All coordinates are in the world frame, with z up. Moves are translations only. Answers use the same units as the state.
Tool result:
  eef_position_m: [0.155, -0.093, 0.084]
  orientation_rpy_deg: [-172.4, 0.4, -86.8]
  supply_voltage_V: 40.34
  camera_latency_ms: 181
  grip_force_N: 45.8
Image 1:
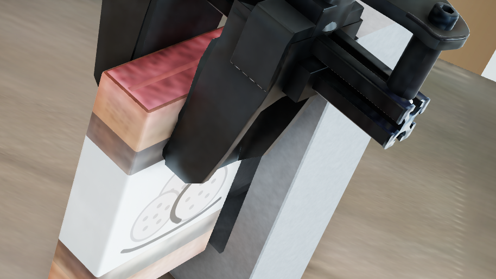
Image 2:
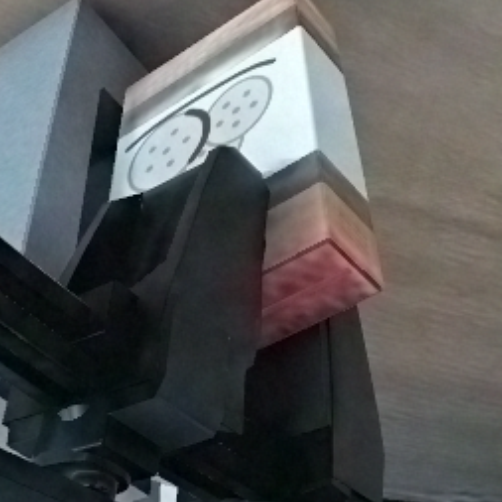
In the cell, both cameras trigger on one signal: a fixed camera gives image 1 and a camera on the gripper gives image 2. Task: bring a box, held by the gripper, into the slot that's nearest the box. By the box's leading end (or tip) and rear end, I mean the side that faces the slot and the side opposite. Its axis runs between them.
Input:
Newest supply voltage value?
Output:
40.34 V
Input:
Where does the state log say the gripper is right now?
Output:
[0.155, -0.093, 0.084]
